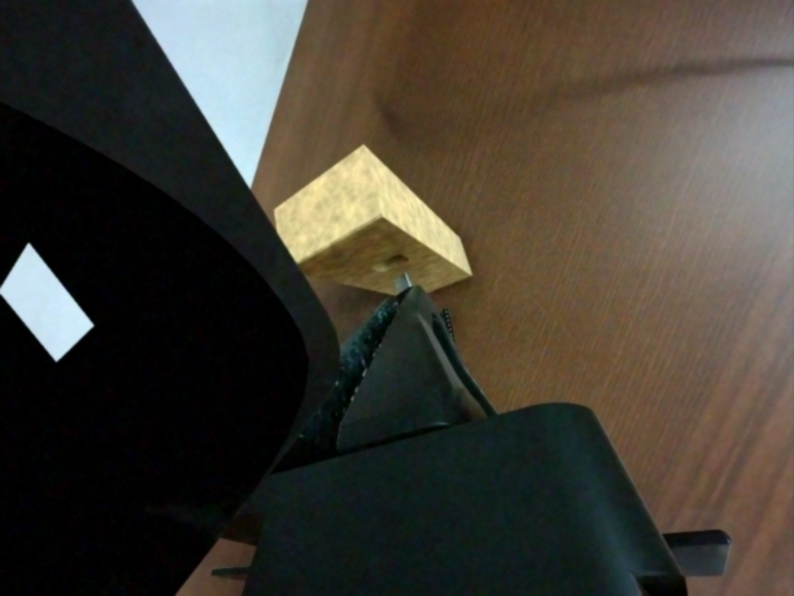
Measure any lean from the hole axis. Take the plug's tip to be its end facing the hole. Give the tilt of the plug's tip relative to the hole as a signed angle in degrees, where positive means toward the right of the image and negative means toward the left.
-5°
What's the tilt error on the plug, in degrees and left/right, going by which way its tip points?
5° left
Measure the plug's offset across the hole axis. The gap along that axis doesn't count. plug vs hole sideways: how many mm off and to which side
2.9 mm, right
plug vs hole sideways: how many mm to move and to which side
2.9 mm, left
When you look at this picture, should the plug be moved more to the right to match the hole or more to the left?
left
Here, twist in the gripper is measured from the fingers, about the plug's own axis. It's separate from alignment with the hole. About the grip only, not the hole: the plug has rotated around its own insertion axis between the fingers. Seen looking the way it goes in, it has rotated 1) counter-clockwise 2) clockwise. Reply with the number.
1
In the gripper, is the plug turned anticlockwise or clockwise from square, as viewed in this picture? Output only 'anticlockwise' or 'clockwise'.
anticlockwise
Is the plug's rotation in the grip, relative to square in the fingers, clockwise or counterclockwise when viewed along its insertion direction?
Counterclockwise
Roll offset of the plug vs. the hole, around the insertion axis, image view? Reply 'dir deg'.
ccw 15
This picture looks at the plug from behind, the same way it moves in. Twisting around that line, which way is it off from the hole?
Counterclockwise.
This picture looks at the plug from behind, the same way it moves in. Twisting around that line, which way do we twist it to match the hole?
Clockwise.
